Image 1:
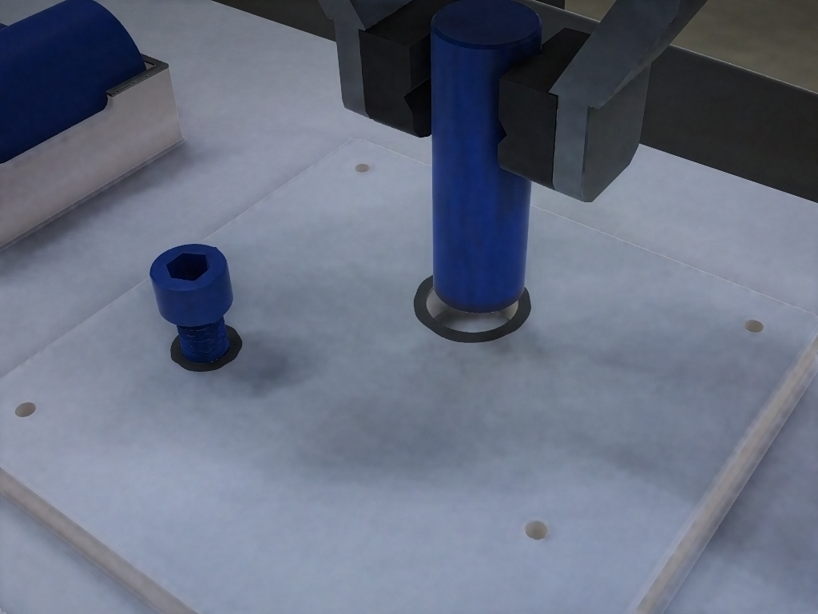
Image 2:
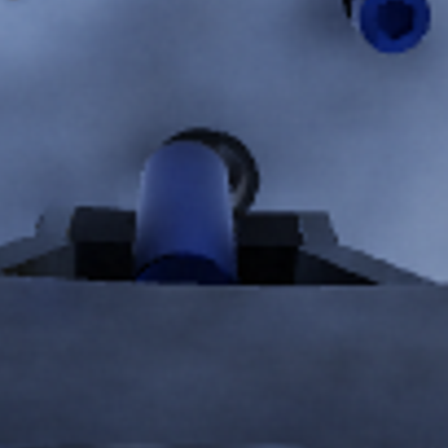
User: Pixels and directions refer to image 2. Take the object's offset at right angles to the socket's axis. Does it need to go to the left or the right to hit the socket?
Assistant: right
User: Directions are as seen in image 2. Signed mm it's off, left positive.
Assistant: 3.6 mm
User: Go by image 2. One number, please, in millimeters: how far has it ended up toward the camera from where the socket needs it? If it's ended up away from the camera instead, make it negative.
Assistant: +3.9 mm
